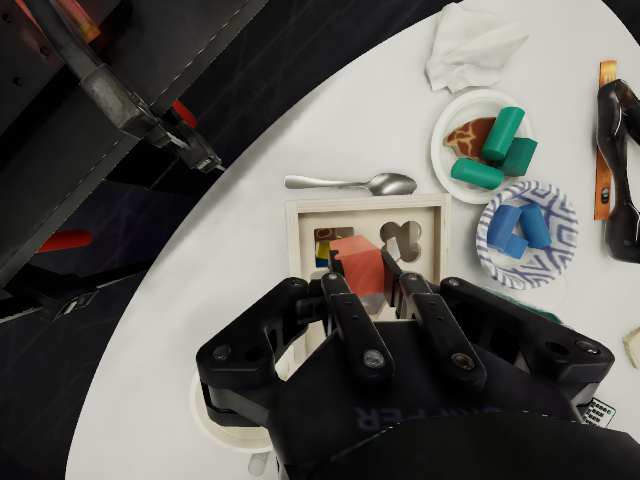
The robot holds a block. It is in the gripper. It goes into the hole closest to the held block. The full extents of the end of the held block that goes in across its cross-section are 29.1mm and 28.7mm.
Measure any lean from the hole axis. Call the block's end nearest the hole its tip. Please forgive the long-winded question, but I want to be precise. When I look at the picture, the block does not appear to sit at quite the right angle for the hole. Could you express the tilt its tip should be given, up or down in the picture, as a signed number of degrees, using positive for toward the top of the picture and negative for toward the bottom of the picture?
-2.7°
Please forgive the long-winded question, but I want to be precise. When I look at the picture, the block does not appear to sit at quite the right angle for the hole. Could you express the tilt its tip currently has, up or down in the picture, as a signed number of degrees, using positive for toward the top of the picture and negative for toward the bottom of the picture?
+2.7°
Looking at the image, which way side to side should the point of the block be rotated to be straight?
Left
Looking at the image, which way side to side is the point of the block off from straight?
Right
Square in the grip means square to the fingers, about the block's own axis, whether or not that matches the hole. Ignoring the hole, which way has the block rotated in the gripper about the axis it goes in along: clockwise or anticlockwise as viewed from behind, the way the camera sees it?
anticlockwise
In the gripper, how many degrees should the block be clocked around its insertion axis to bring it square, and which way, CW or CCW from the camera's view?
13.3° CW
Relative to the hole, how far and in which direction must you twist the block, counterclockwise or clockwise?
Twist it 10.7° clockwise.
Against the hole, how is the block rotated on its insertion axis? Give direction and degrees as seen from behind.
Anticlockwise 10.7°
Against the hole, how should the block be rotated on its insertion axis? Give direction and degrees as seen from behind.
Clockwise 10.7°
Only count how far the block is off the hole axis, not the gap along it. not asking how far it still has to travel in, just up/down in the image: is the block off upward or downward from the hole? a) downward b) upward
a
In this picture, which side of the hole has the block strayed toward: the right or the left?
It has strayed toward the right.
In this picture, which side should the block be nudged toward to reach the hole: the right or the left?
It should be nudged toward the left.
